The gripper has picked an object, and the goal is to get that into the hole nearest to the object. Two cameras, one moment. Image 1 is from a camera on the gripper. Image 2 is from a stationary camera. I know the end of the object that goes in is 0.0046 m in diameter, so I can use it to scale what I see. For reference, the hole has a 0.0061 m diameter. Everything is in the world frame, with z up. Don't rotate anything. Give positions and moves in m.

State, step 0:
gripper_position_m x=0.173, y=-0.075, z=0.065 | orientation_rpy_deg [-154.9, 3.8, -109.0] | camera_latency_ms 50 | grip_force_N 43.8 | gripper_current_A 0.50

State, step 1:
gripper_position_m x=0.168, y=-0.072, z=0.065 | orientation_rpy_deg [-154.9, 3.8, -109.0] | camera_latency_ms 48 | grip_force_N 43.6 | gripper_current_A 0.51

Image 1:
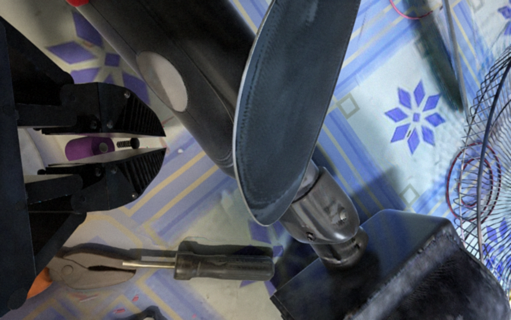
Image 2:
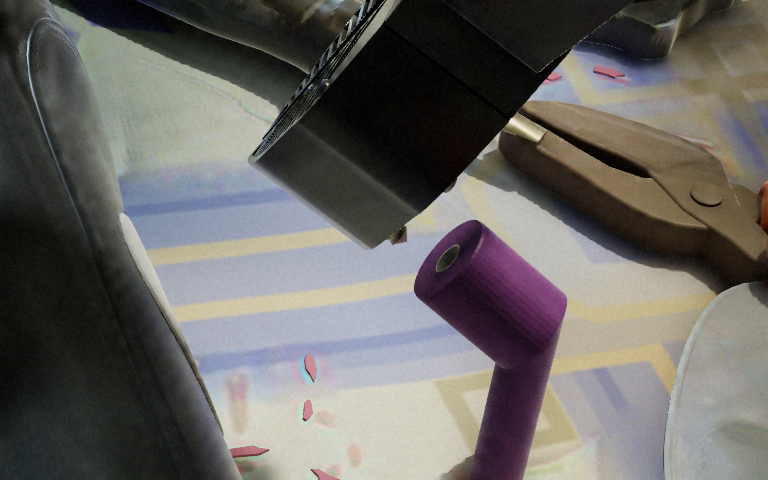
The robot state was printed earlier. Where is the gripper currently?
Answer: x=0.168, y=-0.072, z=0.065
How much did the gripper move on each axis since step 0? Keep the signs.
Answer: x=-0.005, y=0.003, z=0.000
